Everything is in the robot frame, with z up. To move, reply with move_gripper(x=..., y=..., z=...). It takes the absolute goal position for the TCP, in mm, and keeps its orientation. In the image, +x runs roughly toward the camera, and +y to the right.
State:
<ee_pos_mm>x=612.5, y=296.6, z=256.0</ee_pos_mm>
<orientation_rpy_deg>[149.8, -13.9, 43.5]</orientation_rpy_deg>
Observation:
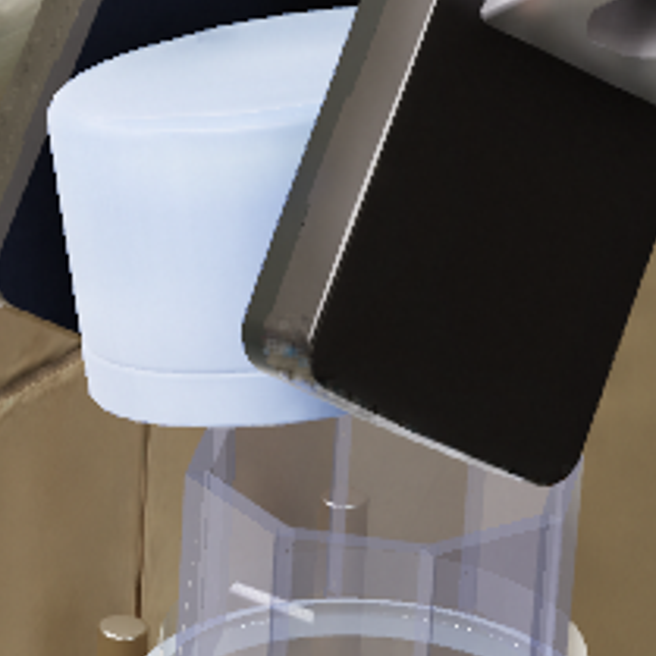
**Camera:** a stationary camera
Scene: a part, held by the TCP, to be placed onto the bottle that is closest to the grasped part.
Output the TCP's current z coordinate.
256.0 mm
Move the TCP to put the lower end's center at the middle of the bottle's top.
move_gripper(x=616.9, y=301.0, z=251.1)
